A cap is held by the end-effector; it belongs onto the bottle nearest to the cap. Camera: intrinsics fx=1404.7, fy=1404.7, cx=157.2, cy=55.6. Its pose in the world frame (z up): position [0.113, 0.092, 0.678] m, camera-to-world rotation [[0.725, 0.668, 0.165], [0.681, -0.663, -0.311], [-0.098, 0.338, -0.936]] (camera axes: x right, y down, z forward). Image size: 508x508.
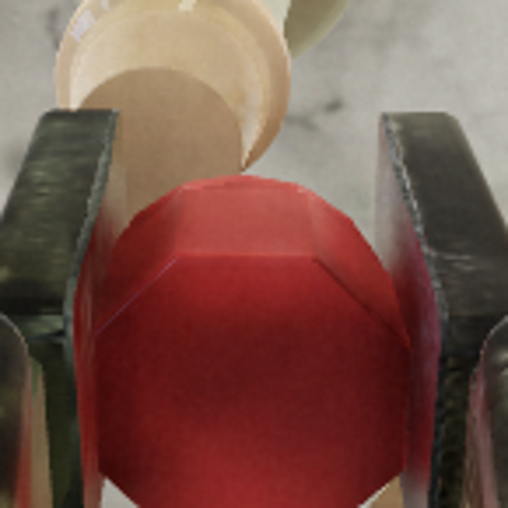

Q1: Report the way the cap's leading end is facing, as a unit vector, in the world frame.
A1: [0.01, -0.09, -1.00]
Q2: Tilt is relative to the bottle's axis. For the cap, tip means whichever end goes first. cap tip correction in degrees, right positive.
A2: 3
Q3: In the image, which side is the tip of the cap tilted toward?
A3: Left
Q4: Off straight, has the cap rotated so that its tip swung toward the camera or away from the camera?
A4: Away from the camera
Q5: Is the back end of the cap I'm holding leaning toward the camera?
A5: Yes.
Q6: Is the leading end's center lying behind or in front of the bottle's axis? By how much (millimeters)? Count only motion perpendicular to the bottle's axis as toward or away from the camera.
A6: 0 mm
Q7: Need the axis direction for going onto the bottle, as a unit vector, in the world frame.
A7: [0.00, 0.00, -1.00]
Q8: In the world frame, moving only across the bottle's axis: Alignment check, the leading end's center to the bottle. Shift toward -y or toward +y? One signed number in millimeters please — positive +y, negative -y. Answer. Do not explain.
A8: -5
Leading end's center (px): (242, 313)
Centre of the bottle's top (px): (154, 150)
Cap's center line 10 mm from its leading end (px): (244, 374)
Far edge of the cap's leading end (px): (219, 445)
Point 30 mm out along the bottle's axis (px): (116, 302)
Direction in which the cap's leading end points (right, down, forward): [0.04, -0.27, 0.96]
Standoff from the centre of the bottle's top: 28 mm
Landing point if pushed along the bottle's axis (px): (254, 170)
